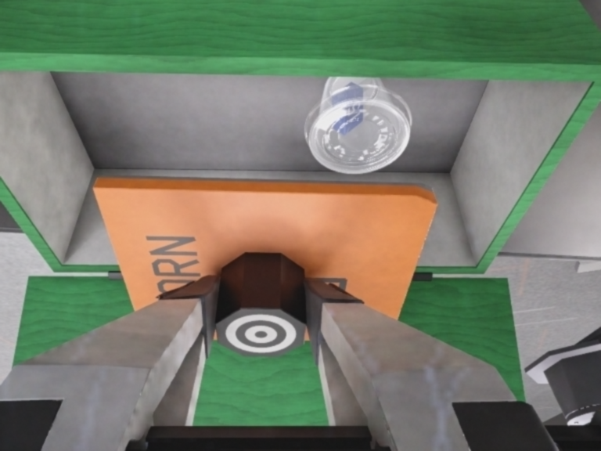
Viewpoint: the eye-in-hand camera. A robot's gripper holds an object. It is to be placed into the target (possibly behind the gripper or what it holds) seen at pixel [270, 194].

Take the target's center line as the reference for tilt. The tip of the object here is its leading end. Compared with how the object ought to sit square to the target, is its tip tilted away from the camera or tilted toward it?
Away from the camera
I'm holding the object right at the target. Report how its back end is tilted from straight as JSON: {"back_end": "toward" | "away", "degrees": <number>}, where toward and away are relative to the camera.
{"back_end": "toward", "degrees": 8}
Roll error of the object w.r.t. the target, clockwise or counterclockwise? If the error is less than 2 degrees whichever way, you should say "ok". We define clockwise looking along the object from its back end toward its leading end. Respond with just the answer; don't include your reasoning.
ok
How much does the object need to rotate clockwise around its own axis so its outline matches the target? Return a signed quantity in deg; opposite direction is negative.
-1
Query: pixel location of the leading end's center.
[269, 261]
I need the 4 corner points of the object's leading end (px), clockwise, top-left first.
[100, 172], [433, 181], [387, 323], [147, 321]
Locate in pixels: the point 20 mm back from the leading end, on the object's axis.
[268, 308]
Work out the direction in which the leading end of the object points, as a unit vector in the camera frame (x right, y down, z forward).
[-0.02, -0.71, 0.70]
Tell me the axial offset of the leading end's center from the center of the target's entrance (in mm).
30
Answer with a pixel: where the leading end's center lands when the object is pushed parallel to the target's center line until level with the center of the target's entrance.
[271, 197]
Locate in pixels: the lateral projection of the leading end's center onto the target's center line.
[268, 259]
